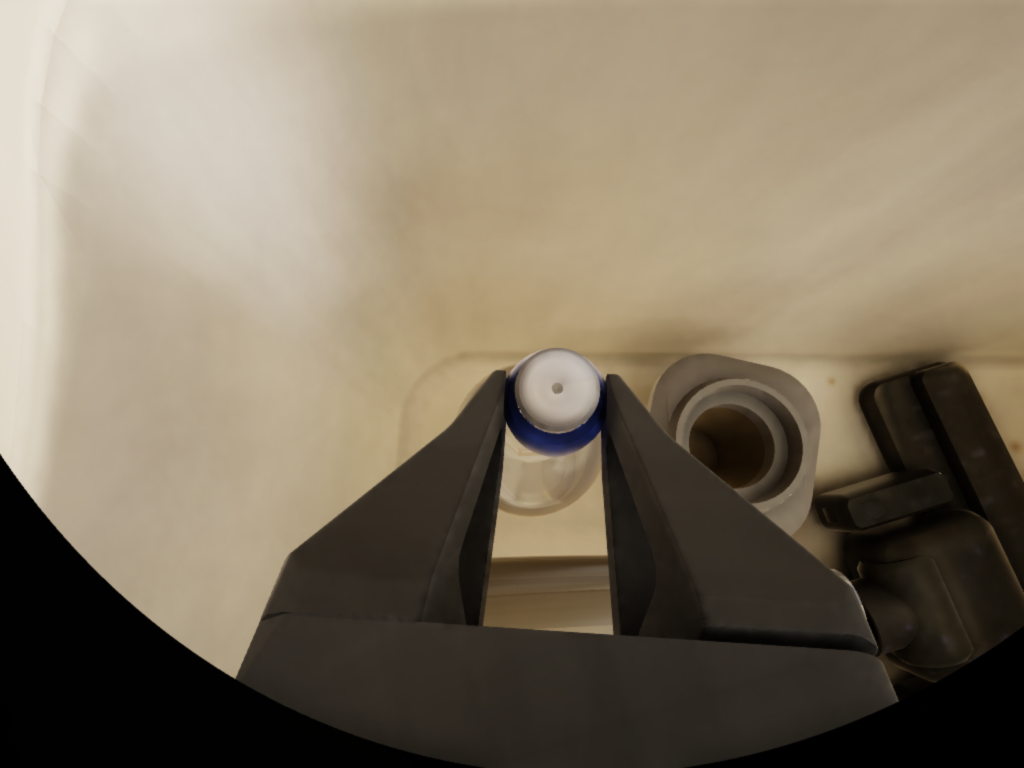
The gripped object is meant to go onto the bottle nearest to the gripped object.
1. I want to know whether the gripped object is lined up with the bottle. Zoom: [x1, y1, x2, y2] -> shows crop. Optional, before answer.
[460, 320, 660, 520]
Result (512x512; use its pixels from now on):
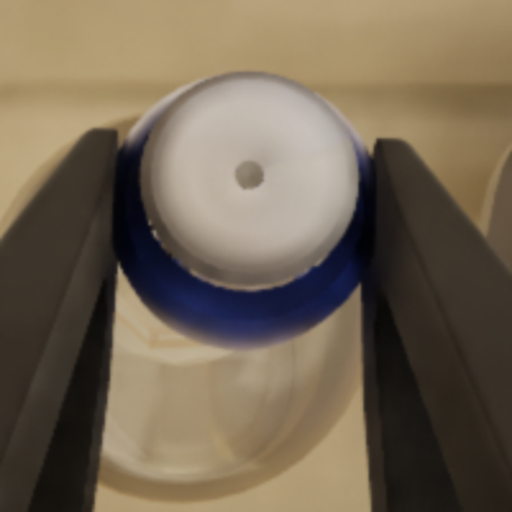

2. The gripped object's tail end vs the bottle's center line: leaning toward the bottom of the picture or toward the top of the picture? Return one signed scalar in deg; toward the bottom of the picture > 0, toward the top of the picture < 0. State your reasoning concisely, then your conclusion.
Lower end at (239, 224)
30 mm back along its center line: (249, 174)
If it were straight, that would be at (258, 164)
The difference has a component of 10.6 px toward the bottom of the picture
At about 11.72 px/mm, that's 10.6 / 11.72 = 0.9 mm
Its tail end leans asin(0.9 / 30) = 2° that way, so its lower end points toward the top of the picture
So: 2

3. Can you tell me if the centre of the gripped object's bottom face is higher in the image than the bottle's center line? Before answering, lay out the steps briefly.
Lower end at (239, 224), bottle at (182, 247)
Gap along the axis ≈ 5.1 mm
Pushed straight on, it lands at (237, 232)
Its miss has a component of 14.6 px toward the top of the picture
Scale that way ≈ 9.06 px/mm
Offset = 14.6 / 9.06 = 1.6 mm
So: Yes

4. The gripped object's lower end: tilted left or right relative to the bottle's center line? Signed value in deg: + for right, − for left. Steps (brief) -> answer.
Lower end at (239, 224)
30 mm back along its center line: (249, 174)
If it were straight, that would be at (258, 164)
The difference has a component of 9.7 px left
At about 12.0 px/mm, that's 9.7 / 12.0 = 0.8 mm
Its tail end leans asin(0.8 / 30) = 2° that way, so its lower end points right
So: 2

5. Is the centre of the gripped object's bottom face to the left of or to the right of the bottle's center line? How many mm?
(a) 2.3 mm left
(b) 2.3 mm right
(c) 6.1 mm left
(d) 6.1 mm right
d

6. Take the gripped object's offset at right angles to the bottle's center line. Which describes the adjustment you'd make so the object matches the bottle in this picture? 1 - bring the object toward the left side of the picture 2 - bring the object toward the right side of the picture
1

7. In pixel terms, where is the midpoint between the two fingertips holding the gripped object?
(242, 178)

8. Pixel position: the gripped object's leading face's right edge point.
(366, 223)

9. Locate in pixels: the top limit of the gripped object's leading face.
(237, 102)

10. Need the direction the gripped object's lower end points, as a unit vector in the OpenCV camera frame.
[0.05, 0.18, 0.98]

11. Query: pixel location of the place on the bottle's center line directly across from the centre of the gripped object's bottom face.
(182, 239)
